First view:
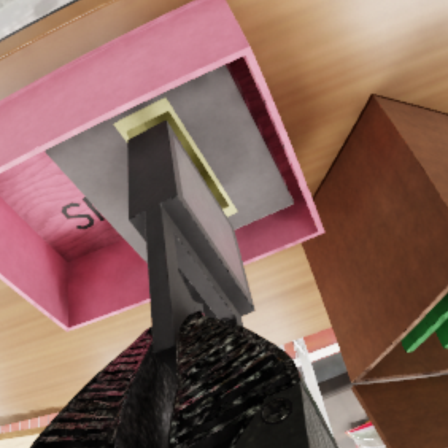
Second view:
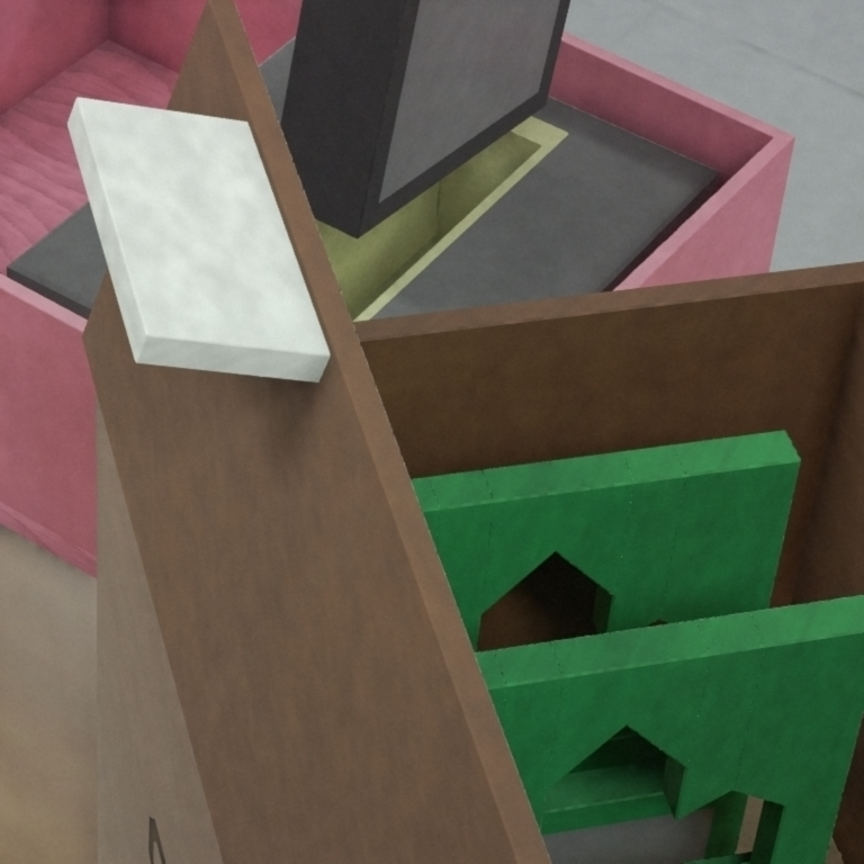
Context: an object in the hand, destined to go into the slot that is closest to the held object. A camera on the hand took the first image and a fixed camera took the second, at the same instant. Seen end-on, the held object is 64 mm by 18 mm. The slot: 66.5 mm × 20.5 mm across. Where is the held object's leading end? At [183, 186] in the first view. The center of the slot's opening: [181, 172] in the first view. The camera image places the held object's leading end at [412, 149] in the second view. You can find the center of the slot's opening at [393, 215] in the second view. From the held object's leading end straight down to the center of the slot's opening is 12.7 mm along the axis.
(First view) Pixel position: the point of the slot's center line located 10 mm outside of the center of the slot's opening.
[184, 187]
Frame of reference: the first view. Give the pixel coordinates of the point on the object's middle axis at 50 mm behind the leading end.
[197, 266]
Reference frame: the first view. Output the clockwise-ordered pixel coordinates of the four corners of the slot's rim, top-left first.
[124, 132], [168, 110], [229, 206], [192, 222]
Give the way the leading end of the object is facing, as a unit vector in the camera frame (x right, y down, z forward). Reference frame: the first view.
[-0.09, -0.58, 0.81]
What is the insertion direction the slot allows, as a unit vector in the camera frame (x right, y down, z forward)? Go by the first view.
[-0.14, -0.70, 0.70]
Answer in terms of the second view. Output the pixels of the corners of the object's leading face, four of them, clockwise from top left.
[266, 196], [461, 67], [546, 106], [357, 240]
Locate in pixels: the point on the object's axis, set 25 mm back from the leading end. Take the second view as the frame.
[438, 21]
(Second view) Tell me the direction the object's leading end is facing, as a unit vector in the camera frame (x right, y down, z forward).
[-0.18, 0.80, 0.57]
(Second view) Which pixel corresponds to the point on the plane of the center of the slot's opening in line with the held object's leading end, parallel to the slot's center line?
[406, 207]
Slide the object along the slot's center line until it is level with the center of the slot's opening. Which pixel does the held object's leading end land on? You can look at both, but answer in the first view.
[179, 166]
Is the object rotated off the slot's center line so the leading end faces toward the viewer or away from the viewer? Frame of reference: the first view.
away
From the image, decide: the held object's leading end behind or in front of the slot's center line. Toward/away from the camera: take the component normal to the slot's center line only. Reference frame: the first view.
in front
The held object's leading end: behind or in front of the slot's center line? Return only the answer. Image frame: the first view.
in front
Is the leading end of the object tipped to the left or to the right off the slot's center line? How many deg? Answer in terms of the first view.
right, 1°
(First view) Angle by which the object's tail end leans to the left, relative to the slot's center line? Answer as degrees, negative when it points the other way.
1
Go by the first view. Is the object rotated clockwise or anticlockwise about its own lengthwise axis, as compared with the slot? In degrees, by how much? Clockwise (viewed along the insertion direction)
anticlockwise, 1°
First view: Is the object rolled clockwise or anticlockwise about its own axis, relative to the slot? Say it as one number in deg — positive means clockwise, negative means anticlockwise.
-1
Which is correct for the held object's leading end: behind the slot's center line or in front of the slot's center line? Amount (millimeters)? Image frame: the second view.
behind, 2 mm
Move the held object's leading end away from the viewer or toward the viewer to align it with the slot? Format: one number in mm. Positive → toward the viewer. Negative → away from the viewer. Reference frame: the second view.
2
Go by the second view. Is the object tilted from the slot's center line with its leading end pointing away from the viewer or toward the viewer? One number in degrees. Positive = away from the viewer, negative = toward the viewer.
-7
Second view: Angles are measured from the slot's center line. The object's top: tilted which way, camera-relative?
Away from the camera.
